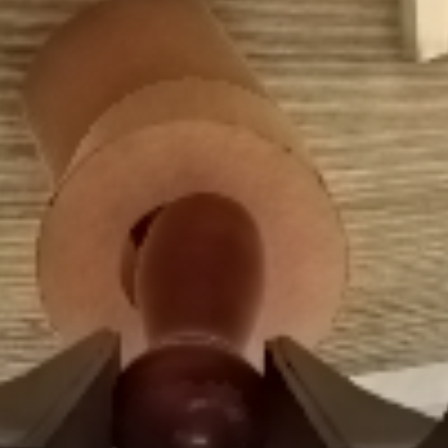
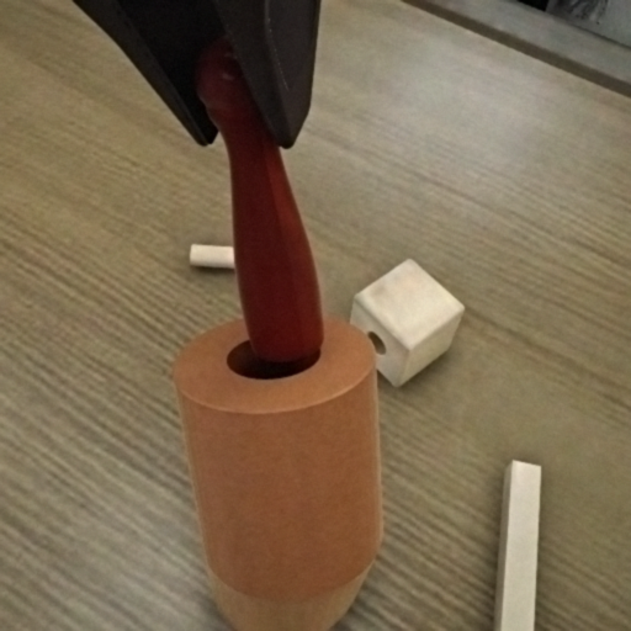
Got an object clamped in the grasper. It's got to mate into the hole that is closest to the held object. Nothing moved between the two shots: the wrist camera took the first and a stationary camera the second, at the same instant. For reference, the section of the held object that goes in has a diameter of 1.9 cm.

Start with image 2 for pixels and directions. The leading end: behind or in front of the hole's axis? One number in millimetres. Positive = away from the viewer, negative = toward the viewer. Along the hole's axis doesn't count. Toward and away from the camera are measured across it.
2.8
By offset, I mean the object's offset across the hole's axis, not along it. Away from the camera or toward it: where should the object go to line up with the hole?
Toward it
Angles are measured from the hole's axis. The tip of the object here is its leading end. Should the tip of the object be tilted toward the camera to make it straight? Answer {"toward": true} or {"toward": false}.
{"toward": true}
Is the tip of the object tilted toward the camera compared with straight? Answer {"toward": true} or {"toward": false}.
{"toward": false}
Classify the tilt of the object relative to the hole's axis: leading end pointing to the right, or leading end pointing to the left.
right
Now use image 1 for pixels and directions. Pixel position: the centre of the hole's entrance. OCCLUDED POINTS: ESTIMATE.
(192, 267)
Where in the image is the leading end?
(205, 243)
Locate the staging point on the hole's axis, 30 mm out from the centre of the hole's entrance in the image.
(191, 321)
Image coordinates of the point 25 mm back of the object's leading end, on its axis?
(201, 301)
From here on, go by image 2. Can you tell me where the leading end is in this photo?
(288, 343)
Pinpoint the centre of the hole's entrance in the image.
(273, 355)
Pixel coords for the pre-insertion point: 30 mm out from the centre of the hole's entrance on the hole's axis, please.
(260, 237)
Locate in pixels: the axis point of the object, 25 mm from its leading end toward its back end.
(271, 250)
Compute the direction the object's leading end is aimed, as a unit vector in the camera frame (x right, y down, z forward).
[0.13, 0.86, 0.49]
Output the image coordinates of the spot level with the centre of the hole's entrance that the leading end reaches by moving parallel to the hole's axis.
(289, 348)
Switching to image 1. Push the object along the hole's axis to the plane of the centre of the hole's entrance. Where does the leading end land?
(204, 241)
